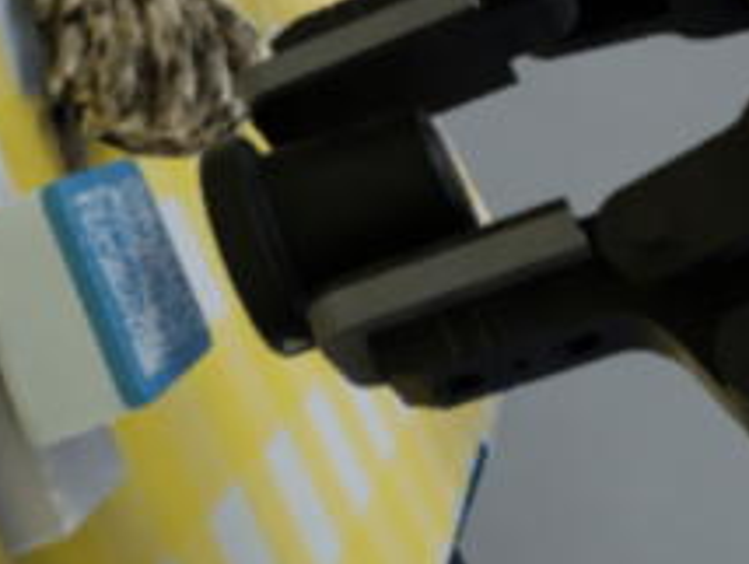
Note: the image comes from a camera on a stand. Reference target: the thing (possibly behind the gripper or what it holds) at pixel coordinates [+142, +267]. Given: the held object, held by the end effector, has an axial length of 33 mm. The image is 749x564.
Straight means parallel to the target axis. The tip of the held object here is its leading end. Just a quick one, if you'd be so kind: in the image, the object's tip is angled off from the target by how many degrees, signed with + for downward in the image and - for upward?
-2.1°

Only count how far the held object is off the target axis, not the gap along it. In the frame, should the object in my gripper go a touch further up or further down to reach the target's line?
up

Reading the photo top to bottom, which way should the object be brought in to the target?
Toward the top

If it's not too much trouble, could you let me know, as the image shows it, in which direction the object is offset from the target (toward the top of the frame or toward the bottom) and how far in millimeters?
Toward the bottom of the frame, 3 mm

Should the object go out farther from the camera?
No
